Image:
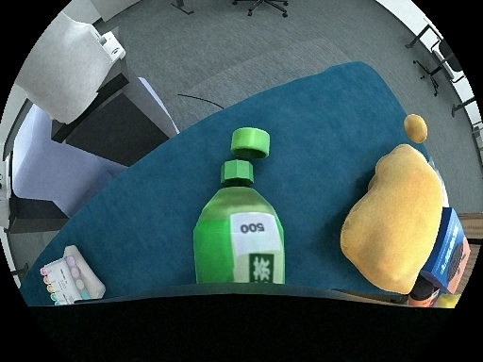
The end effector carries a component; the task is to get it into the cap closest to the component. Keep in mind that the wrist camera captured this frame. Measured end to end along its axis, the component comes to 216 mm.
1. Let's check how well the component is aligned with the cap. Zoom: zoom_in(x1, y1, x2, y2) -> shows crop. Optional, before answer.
zoom_in(160, 120, 330, 290)
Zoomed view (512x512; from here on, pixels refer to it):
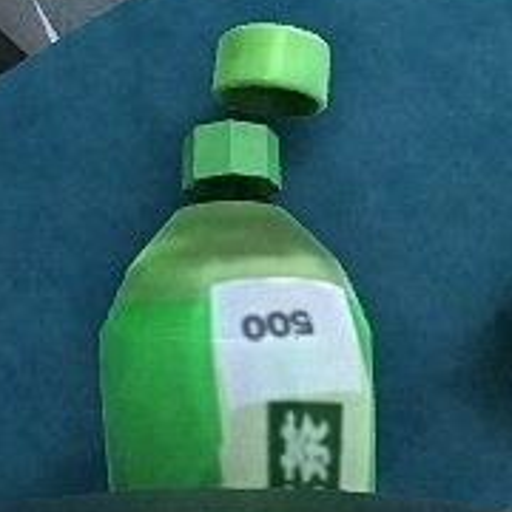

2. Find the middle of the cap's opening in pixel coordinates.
(269, 102)

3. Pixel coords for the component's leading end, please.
(230, 139)

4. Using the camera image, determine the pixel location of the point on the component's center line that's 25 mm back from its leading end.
(232, 228)

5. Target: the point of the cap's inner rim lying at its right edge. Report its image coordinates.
(319, 108)

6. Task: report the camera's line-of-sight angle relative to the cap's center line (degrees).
73

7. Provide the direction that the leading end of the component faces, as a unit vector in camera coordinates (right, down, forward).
[-0.02, -0.95, 0.30]

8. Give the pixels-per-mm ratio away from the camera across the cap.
1.1

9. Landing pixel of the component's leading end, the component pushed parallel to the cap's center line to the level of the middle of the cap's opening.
(235, 104)

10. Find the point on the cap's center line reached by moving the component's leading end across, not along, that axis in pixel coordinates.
(265, 138)

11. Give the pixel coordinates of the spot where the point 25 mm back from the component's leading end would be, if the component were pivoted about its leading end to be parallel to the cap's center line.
(220, 230)

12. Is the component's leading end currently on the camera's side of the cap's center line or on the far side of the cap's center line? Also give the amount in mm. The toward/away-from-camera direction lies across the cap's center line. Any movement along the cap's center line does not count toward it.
Can't tell exactly from this view: somewhere between 1 mm to the far side and 12 mm to the far side. I'd look again from closer, or from another side.

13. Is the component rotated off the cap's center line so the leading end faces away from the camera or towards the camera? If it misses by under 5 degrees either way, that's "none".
Away

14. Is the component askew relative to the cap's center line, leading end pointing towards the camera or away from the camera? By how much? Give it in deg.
10 degrees away

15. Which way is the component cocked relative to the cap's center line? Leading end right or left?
Left

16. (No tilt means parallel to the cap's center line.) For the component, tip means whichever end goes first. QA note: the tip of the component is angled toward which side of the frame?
Left
